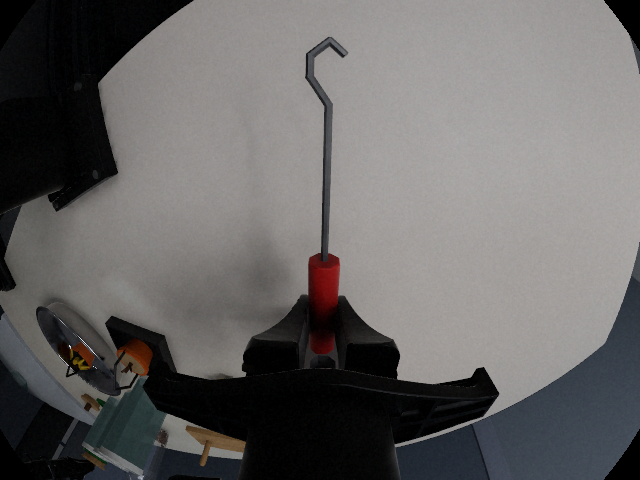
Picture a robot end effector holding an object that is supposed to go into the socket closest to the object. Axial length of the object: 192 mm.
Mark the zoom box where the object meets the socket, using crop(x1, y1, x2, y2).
crop(250, 270, 400, 420)
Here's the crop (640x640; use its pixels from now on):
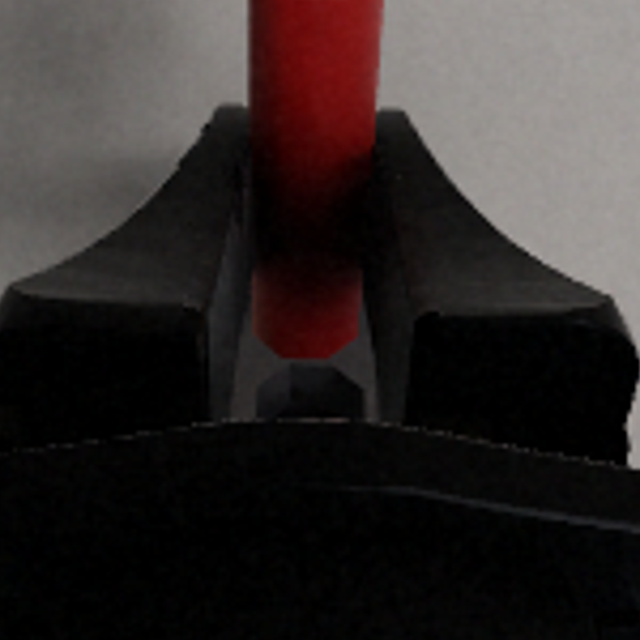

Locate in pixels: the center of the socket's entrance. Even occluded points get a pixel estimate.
[310, 405]

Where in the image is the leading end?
[305, 322]

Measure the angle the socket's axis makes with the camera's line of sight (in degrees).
37.6°

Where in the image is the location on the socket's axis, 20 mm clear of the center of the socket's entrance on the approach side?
[316, 336]

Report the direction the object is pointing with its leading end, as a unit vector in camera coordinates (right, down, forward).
[-0.02, 0.90, 0.44]

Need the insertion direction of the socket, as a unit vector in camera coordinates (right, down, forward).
[-0.04, 0.91, 0.41]

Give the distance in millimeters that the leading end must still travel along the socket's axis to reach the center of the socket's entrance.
20.4 mm

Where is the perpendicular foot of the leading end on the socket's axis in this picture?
[316, 334]

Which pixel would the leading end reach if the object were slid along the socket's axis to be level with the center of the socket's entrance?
[300, 394]

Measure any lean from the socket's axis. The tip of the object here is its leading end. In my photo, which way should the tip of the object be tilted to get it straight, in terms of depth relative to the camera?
Toward the camera

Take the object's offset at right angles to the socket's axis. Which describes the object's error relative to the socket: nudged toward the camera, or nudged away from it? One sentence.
It's nudged away from the camera.

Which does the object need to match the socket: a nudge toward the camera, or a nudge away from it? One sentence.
It needs a nudge toward the camera.

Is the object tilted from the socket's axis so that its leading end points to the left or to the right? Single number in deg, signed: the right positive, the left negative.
1.0

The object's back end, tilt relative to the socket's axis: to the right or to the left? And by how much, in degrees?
left, 1.0°
